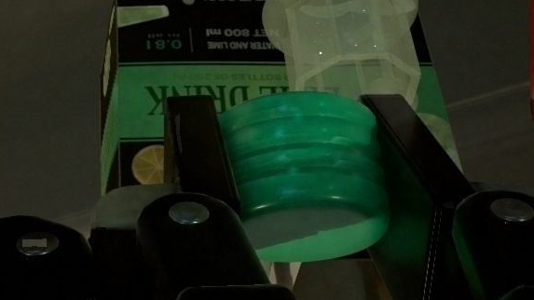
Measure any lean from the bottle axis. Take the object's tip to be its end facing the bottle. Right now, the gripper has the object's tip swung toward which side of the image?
Right
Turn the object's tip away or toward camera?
away
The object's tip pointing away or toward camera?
toward
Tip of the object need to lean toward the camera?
No
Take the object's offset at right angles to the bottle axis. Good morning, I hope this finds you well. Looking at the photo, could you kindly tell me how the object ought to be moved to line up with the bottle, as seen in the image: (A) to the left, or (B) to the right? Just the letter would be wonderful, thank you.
B
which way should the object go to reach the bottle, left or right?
right
